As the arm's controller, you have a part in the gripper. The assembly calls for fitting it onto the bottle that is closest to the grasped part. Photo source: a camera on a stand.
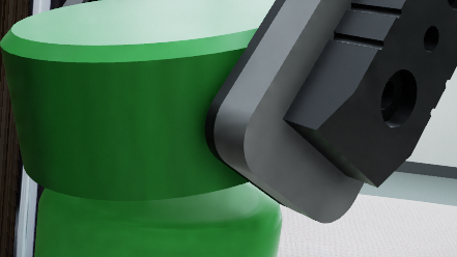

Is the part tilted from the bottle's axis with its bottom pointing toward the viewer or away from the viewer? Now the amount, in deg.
7.9° away
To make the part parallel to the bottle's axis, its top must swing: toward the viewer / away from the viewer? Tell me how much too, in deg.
7.9° away
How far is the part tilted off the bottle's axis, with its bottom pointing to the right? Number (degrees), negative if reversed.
11.8
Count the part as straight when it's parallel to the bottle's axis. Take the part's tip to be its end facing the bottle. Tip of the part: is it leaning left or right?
Right.
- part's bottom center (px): (175,135)
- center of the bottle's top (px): (167,189)
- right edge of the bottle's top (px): (281,198)
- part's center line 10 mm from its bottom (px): (167,67)
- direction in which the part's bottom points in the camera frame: [0.04, 0.95, 0.31]
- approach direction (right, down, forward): [-0.14, 0.98, 0.14]
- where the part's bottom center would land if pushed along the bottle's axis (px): (169,189)
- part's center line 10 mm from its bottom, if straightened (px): (183,66)
